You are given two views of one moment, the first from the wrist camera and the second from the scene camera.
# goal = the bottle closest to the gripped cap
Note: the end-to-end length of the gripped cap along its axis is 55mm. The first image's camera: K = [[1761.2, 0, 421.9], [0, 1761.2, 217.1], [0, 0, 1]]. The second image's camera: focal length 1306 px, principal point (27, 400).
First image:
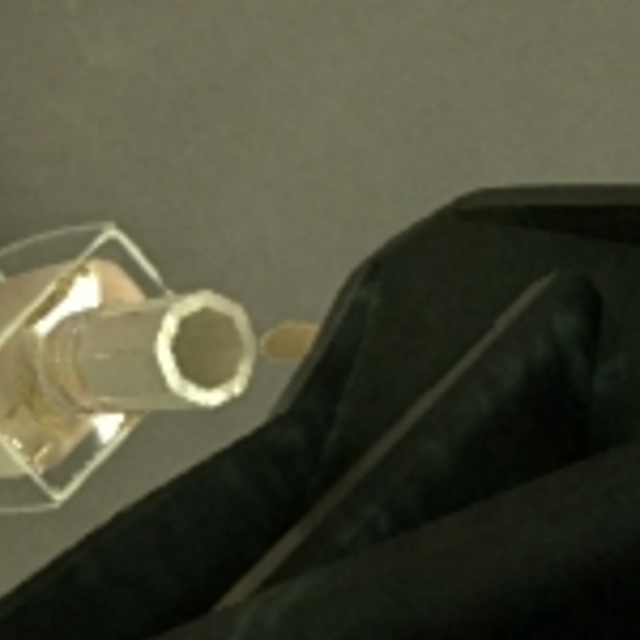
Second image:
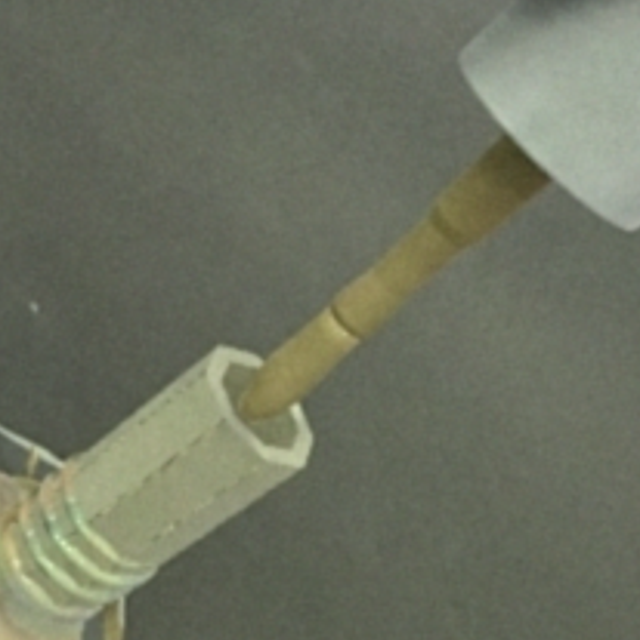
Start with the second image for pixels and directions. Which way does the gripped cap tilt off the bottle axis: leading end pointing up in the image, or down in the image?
Down
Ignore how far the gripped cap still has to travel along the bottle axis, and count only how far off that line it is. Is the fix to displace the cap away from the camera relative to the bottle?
Yes
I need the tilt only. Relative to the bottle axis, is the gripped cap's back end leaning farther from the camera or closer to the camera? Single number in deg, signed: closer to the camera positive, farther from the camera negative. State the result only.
-4
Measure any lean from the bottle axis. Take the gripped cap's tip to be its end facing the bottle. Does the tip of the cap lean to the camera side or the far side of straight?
It leans to the camera side, by 4°.
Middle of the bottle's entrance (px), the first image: (207, 348)
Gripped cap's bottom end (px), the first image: (270, 341)
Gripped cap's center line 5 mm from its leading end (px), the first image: (295, 342)
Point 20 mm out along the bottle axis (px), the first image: (319, 335)
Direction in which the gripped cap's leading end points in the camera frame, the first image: [-0.55, 0.02, 0.84]
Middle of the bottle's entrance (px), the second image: (260, 406)
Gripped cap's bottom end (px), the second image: (247, 411)
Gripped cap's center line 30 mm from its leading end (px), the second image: (585, 105)
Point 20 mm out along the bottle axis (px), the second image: (472, 248)
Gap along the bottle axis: 2.0 mm
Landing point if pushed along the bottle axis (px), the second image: (227, 426)
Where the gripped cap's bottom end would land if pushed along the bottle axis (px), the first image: (259, 342)
